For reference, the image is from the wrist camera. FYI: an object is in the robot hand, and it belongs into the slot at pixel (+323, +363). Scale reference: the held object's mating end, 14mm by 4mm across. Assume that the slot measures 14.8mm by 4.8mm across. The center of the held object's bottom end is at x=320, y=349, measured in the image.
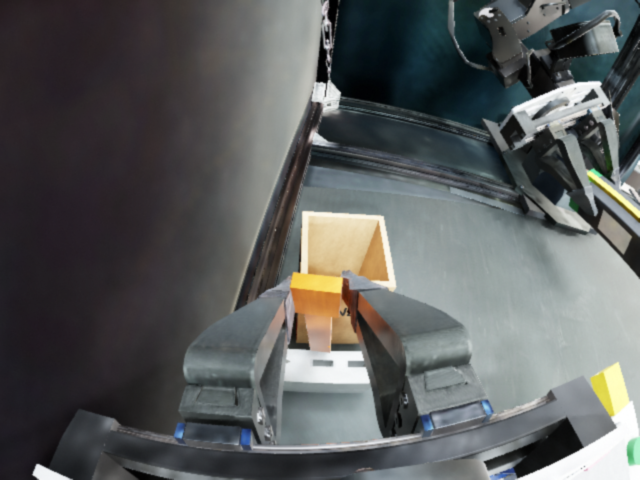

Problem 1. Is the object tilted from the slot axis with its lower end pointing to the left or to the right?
right
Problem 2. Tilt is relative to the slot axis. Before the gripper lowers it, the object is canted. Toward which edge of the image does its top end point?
Left
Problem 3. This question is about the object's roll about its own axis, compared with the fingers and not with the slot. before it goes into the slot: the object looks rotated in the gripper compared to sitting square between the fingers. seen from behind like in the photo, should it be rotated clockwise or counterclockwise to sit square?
counterclockwise
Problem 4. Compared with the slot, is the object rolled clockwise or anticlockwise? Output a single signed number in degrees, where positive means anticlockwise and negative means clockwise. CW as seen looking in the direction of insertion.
-7
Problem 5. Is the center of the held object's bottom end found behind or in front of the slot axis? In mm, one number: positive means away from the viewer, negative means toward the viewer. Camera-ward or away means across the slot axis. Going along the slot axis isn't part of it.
8
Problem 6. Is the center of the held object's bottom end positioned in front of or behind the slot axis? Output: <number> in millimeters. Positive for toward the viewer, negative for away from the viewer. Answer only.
-8
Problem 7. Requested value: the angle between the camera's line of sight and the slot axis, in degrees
15 degrees
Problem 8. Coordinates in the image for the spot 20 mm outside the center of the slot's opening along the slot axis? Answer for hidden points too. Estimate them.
x=326, y=355
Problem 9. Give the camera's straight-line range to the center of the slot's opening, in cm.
21.6 cm
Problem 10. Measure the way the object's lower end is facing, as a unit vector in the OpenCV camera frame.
[0.02, 0.62, 0.78]
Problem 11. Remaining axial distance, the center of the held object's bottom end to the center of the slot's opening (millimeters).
Hard to tell from this far: probably 0 to 23 mm. A closer look would settle it.
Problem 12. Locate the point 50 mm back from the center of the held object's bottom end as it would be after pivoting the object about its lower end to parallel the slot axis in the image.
x=329, y=323
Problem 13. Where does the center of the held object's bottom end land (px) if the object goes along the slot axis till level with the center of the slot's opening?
x=320, y=350
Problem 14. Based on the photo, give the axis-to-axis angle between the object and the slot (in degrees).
7 degrees
